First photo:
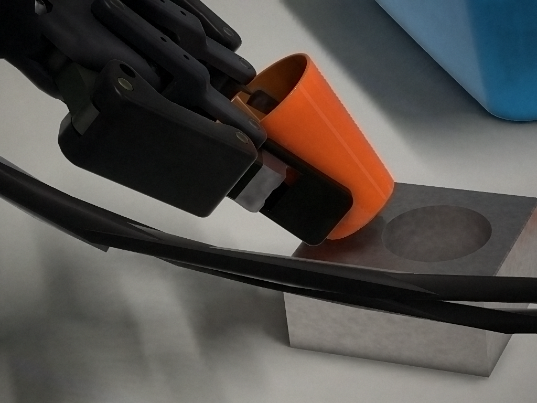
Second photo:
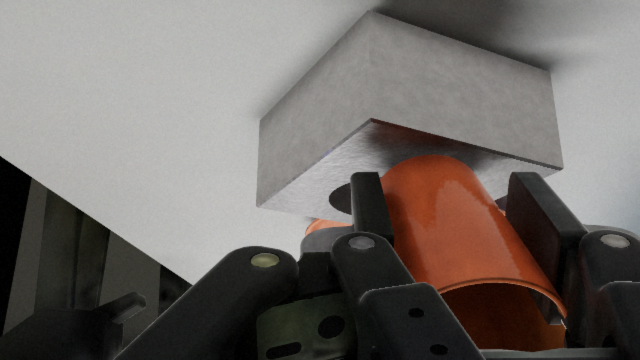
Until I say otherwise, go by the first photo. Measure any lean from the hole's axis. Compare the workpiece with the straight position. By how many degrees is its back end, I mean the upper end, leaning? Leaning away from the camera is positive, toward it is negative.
+2°

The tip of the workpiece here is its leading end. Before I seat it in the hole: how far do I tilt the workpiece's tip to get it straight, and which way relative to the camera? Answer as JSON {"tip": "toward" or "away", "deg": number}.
{"tip": "away", "deg": 2}

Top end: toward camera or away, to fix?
toward

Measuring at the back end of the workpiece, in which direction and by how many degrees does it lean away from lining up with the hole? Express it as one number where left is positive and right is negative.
+33°

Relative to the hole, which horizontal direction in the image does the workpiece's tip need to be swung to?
Left

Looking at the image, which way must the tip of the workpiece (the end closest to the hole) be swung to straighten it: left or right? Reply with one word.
left

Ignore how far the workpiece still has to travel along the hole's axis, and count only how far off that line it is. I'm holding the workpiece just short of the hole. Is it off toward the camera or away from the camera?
It's off away from the camera.

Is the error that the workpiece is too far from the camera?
Yes

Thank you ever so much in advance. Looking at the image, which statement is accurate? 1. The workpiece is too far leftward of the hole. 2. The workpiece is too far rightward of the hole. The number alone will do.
1
